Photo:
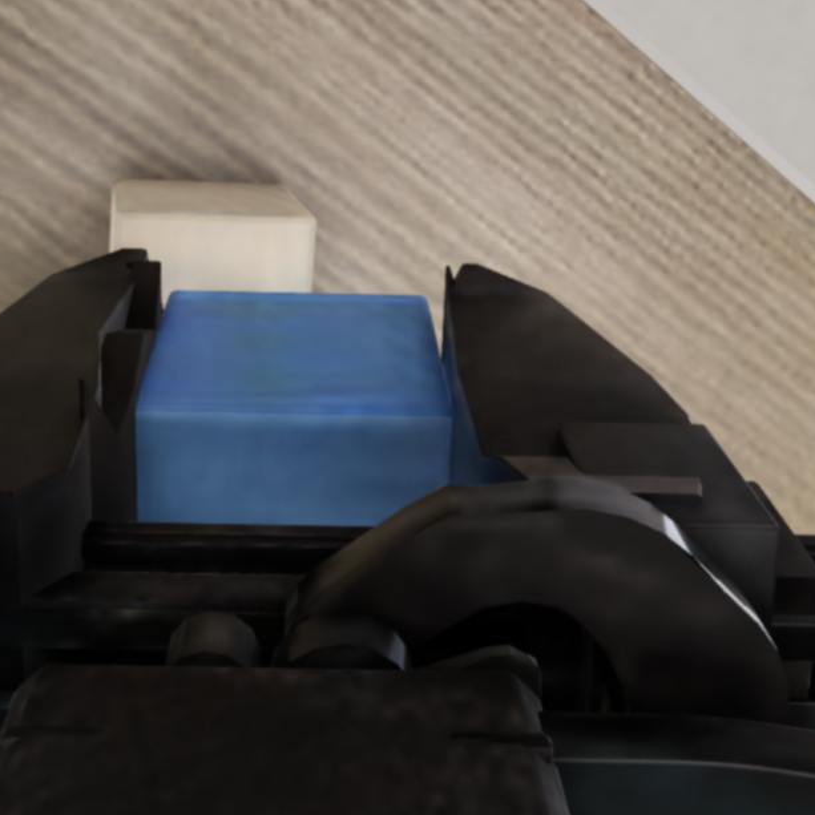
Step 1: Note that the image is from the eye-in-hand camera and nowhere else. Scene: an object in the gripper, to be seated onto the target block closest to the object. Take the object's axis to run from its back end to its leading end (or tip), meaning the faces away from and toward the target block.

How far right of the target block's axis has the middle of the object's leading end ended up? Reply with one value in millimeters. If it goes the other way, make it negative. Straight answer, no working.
+6.7
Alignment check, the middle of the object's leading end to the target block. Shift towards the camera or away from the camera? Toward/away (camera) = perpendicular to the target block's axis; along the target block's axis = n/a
Towards
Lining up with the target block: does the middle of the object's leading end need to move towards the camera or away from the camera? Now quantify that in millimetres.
2.2 mm towards
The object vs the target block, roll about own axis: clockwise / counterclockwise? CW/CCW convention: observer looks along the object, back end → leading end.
Counterclockwise
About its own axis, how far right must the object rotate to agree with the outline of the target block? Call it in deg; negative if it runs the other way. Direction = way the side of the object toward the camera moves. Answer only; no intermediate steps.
+3
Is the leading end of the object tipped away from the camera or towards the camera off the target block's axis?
Towards
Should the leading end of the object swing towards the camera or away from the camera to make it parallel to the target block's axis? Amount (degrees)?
4° away
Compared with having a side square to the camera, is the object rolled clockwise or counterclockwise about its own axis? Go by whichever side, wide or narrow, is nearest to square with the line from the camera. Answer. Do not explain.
Counterclockwise
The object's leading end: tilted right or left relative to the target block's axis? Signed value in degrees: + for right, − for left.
+13
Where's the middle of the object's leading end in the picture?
(294, 520)
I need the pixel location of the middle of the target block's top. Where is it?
(207, 411)
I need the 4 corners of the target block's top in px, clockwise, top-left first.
(113, 209), (319, 215), (293, 598), (95, 608)
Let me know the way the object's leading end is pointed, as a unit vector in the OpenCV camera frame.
[-0.01, -0.26, 0.97]
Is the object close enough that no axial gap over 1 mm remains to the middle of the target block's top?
No
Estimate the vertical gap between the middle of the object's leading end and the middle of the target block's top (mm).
35.9
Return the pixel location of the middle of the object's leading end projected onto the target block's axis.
(235, 523)
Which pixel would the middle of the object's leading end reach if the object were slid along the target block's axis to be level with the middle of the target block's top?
(254, 410)
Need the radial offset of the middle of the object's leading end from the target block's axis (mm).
7.0
